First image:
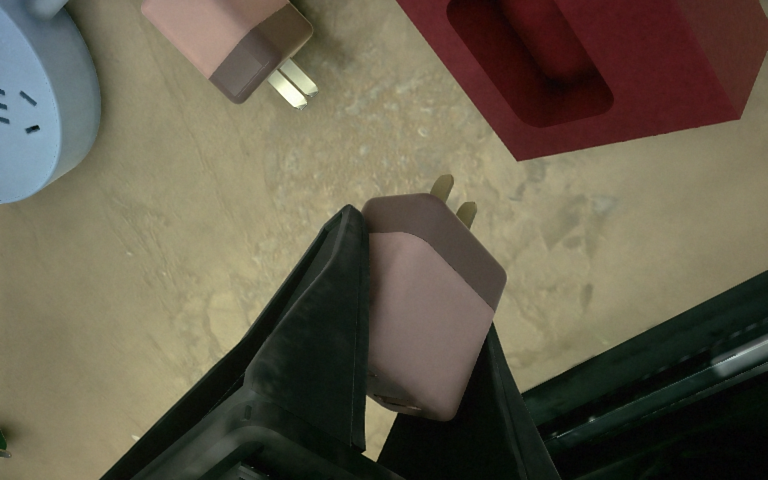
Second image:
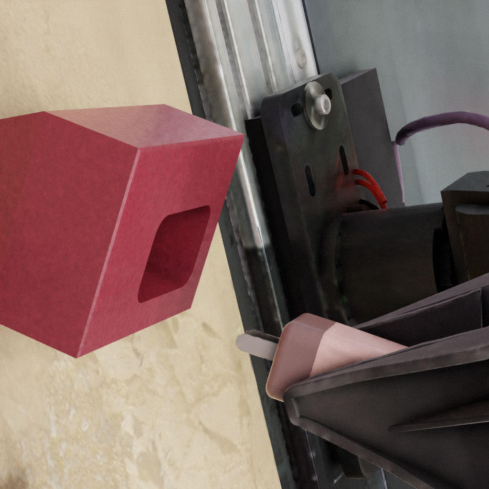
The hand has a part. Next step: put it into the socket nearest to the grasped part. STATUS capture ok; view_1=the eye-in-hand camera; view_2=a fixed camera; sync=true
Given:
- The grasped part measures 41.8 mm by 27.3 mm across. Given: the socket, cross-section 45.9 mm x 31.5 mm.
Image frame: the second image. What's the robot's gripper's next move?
Swing the part's back end 5° toward the bottom of the picture and 6° toward the viewer, pivoting on its leading end. Turn it 7° anticlockwise, as seen from its back end. Move the part 18 mm toward the top of the picture and 26 mm toward the viewer. Then guide it straight in.
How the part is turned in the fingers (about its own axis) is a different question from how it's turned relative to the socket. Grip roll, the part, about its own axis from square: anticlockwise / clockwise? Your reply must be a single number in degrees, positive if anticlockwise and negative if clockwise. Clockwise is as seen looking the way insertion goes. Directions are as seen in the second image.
-12
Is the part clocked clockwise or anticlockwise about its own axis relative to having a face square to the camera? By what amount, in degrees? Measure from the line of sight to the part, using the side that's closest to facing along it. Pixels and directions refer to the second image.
10° anticlockwise
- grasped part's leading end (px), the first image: [459, 189]
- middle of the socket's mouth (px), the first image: [528, 56]
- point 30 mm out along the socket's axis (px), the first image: [479, 135]
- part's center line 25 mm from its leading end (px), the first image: [428, 262]
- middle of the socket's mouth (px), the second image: [175, 252]
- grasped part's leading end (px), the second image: [240, 337]
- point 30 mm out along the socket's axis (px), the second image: [253, 285]
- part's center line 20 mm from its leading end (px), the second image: [293, 355]
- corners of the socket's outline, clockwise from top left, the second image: [160, 217], [214, 203], [188, 284], [133, 306]
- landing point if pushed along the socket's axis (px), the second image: [177, 310]
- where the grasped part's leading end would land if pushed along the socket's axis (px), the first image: [497, 128]
